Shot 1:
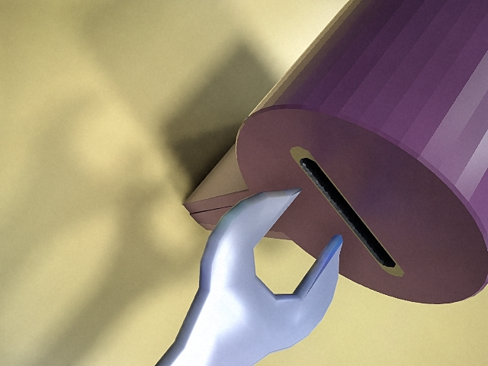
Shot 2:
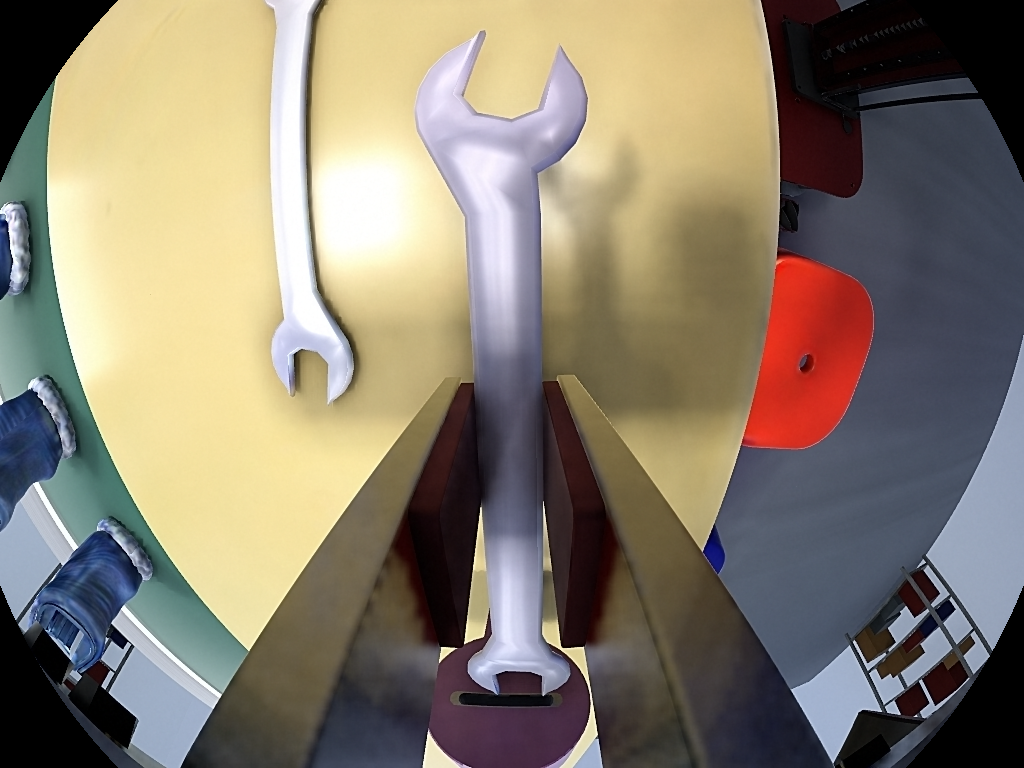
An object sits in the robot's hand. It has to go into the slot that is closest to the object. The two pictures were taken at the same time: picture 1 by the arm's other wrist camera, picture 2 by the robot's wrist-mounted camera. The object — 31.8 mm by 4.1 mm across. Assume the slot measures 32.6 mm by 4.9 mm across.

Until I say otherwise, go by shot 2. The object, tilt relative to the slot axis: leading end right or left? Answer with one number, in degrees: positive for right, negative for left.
-1

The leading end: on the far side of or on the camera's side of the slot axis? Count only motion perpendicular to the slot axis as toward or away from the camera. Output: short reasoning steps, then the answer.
Shot 2: leading end at [520, 692], slot at [505, 700]
Shot 1: leading end at [320, 211], slot at [349, 215]
Let g be the gap along the axis, d the offset away from shot 2's camera, and s the offset to the right in shot 2
s ≈ 5.0 mm
In shot 2 it looks 2.2 mm out along the axis: 0.31 g + 0.95 d - 0.05 s = 2.2
In shot 1 it looks 2.5 mm out along the axis: 0.88 g + 0.42 d - 0.23 s = 2.5
Solving: g = 3.5 mm, d = 1.5 mm
So: Far side

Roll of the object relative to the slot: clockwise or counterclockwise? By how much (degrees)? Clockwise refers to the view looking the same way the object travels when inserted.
Clockwise, 3°

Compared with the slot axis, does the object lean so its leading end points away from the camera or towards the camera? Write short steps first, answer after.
Leading end at [520, 692]
50 mm back along its center line: [517, 611]
If it were straight, that would be at [517, 628]
The difference has a component of 18.0 px away from the camera
At about 3.32 px/mm, that's 18.0 / 3.32 = 5.4 mm
Its rear end leans asin(5.4 / 50) = 6° that way, so its leading end points towards the camera
So: Towards

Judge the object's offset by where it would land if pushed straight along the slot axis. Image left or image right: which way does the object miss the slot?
Image right

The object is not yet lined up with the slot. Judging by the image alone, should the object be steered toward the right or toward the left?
Toward the left
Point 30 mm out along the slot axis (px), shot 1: [269, 333]
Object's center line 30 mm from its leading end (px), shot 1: [227, 327]
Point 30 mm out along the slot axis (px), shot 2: [501, 670]
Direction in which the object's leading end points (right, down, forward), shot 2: [0.03, 0.95, 0.31]
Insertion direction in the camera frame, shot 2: [0.03, 0.91, 0.41]
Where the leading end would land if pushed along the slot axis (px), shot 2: [520, 695]
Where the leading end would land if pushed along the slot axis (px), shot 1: [329, 199]

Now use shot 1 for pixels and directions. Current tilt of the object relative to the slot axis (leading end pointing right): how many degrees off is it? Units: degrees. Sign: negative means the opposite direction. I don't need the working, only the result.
3

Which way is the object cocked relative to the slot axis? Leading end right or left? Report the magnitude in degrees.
Right, 3°
